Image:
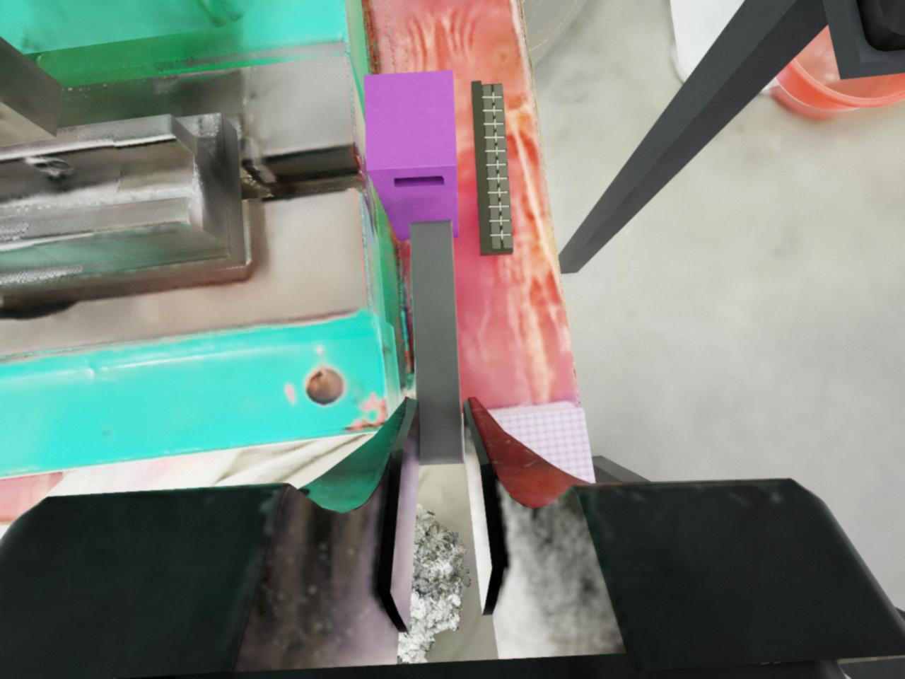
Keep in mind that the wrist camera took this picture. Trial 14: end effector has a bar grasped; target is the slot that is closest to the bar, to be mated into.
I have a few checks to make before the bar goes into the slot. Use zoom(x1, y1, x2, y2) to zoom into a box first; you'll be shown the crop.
zoom(330, 110, 590, 370)
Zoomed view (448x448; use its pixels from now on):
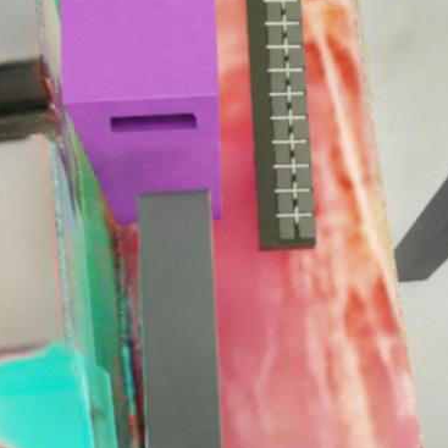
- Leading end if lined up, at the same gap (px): (154, 177)
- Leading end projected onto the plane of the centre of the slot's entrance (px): (171, 140)
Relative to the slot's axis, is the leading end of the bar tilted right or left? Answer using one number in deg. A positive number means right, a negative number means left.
0
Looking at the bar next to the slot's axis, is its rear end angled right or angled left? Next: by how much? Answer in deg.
0°
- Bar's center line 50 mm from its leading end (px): (183, 406)
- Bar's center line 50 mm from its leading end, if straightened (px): (182, 407)
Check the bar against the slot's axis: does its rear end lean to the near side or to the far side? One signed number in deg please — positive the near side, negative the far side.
1
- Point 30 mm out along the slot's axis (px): (157, 254)
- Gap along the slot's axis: 12 mm
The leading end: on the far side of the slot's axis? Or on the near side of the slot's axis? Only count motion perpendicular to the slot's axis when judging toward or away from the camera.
Far side
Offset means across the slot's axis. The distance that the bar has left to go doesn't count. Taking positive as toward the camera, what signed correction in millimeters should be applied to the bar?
+8 mm
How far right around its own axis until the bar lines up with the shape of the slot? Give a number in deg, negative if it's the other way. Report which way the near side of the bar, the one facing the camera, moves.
1
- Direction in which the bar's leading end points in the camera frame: [-0.05, -0.99, 0.13]
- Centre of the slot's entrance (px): (152, 123)
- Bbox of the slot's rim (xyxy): [107, 113, 196, 132]
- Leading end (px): (173, 191)
